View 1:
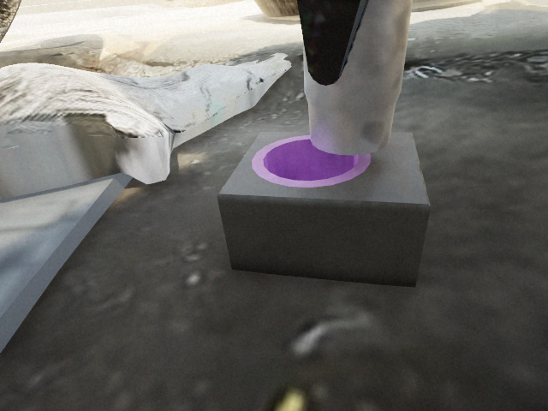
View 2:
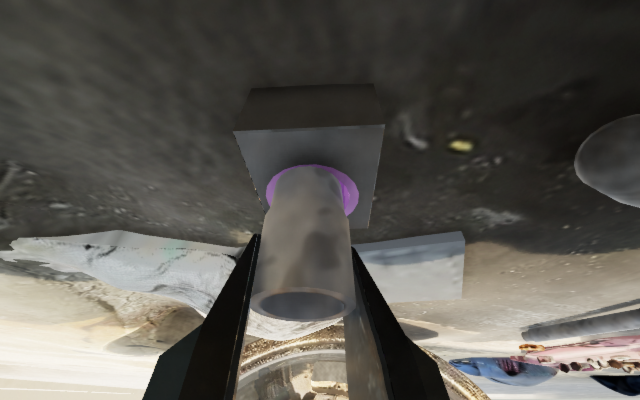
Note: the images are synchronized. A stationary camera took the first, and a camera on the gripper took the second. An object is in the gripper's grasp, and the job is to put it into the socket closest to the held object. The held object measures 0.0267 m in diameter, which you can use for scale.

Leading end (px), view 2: (308, 191)
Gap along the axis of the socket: 6.8 mm
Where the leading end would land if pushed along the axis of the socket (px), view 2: (309, 178)
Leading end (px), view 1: (349, 138)
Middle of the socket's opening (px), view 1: (310, 157)
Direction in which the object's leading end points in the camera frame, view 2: [0.01, -0.75, 0.66]
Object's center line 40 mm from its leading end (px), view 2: (302, 307)
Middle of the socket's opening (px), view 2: (312, 199)
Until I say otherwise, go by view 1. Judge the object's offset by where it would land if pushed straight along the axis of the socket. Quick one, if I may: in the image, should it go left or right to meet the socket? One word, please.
left
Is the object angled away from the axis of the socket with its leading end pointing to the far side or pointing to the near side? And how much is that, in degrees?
Far side, 1°
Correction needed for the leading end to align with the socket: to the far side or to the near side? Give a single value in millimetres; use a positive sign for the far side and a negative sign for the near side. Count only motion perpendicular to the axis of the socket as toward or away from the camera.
1.1
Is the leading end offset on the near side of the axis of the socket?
Yes
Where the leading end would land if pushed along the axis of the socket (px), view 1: (348, 158)
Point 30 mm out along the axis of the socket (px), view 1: (306, 61)
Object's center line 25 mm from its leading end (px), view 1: (353, 52)
